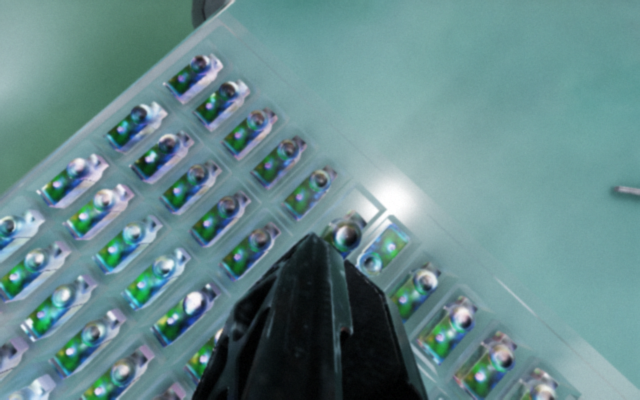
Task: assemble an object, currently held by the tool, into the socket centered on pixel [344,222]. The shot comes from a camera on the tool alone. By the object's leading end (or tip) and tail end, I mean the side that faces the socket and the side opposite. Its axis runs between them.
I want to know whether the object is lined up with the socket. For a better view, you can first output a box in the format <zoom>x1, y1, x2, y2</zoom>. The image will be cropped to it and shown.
<zoom>220, 120, 430, 330</zoom>
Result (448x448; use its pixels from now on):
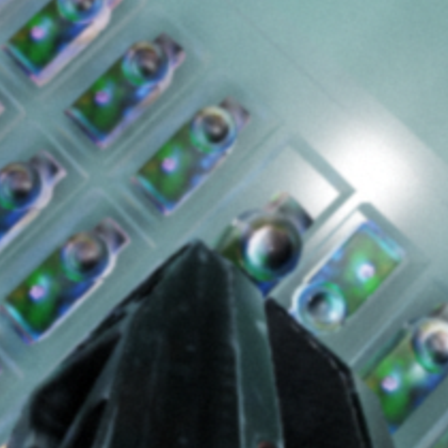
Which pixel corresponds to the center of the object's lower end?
[232, 263]
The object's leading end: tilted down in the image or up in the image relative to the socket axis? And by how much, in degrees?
up, 13.5°
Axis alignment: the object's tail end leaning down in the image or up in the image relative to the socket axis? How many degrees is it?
down, 13.5°
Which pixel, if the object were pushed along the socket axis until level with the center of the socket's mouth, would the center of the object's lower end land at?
[229, 262]
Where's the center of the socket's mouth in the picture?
[265, 218]
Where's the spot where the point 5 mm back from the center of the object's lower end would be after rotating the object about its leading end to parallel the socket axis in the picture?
[233, 264]
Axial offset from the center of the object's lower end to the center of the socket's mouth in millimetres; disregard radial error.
Hard to tell when looking along the axis: about 13 to 27 mm. A look from the side would help.
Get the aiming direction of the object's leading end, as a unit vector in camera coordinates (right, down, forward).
[-0.26, -0.08, 0.96]
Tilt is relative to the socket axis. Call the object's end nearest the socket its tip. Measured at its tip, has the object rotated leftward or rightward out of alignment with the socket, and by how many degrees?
Leftward, 15.8°
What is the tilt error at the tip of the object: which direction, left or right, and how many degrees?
Left, 15.8°
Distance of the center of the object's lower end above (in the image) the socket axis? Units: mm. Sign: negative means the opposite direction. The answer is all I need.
-10.3
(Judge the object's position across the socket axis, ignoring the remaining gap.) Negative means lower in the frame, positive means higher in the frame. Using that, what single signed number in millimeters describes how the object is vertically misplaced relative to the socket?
-10.3 mm
